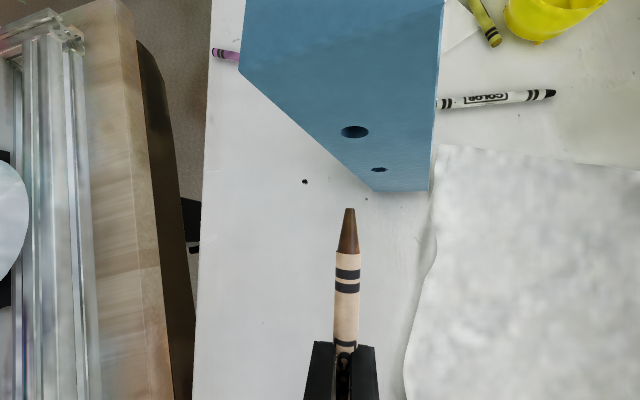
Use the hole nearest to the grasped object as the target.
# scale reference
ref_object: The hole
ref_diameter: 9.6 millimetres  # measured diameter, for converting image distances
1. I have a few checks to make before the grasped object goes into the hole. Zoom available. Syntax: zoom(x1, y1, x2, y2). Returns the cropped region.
zoom(260, 70, 500, 310)
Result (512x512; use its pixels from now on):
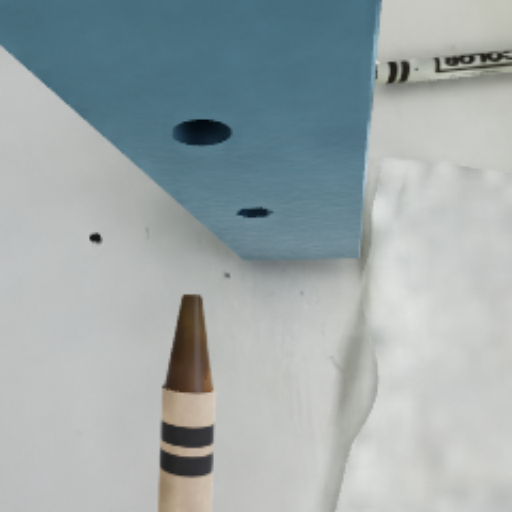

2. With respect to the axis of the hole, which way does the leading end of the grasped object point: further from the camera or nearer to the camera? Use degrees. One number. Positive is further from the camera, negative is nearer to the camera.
-7

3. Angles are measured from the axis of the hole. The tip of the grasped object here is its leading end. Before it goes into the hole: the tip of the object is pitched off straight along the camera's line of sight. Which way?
Toward the lens

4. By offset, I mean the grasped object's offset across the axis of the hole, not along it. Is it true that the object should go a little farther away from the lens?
Yes

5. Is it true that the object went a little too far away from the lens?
No

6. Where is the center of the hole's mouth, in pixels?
(201, 133)

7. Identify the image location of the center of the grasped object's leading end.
(192, 294)

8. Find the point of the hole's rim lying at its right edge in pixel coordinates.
(232, 133)

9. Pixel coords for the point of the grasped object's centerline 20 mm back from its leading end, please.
(187, 430)

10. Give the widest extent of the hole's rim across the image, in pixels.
61 px

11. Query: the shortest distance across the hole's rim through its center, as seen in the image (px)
26 px

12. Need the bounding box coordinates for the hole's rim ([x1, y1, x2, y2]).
[170, 119, 231, 145]

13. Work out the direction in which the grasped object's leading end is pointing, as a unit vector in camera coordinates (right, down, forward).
[0.04, -1.00, 0.01]

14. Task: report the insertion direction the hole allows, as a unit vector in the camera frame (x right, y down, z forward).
[0.06, -0.99, 0.14]

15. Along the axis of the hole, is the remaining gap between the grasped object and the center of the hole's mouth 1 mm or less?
No

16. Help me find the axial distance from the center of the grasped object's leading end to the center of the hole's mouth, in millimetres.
26 mm

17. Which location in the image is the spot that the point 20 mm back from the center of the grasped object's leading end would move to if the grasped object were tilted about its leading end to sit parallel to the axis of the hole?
(186, 434)

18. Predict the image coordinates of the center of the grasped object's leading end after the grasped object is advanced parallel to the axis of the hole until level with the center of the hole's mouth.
(198, 127)

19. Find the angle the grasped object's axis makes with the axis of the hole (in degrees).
7°
